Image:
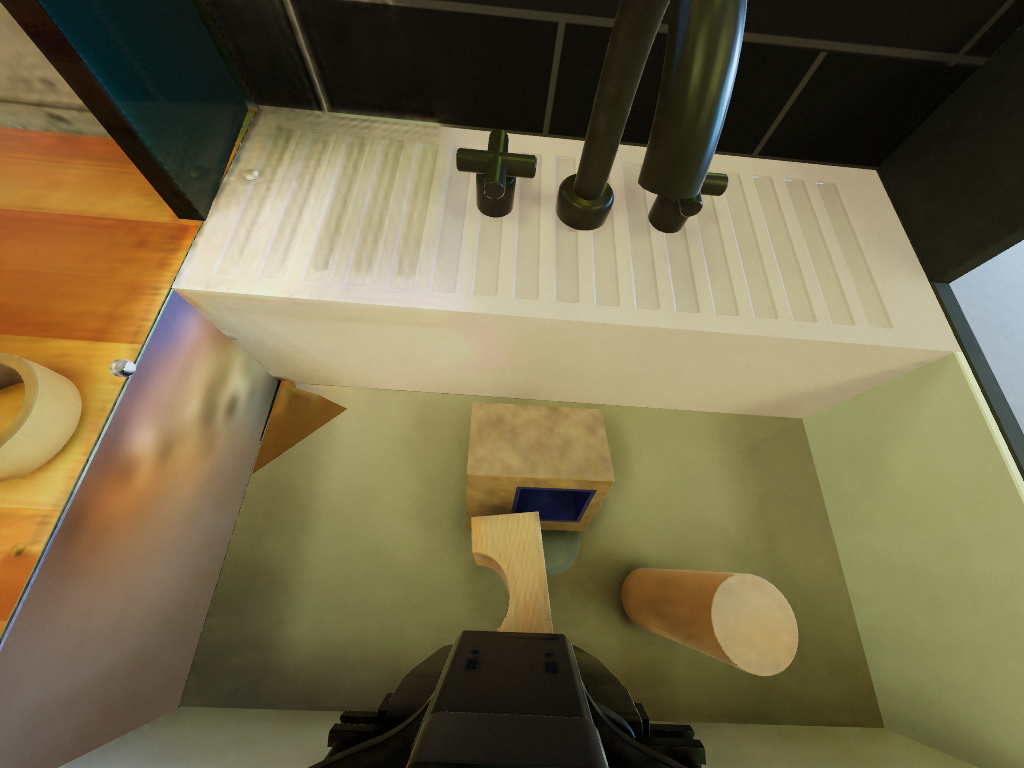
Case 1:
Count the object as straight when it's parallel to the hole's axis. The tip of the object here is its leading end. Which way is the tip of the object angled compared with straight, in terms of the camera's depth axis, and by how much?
Toward the camera, 8°
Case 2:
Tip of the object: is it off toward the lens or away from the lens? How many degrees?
Toward the lens, 8°
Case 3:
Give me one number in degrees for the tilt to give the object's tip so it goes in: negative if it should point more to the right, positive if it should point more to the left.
-4°
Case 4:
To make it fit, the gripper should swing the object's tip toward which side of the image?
Right
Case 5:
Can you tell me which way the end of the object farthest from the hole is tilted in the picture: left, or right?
Right
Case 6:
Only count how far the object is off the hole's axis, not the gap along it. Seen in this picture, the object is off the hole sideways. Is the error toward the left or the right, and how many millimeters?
Toward the left, 21.2 mm
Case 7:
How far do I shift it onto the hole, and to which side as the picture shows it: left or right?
21.2 mm to the right
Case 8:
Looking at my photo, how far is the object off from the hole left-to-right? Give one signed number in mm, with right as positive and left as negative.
-21.2 mm
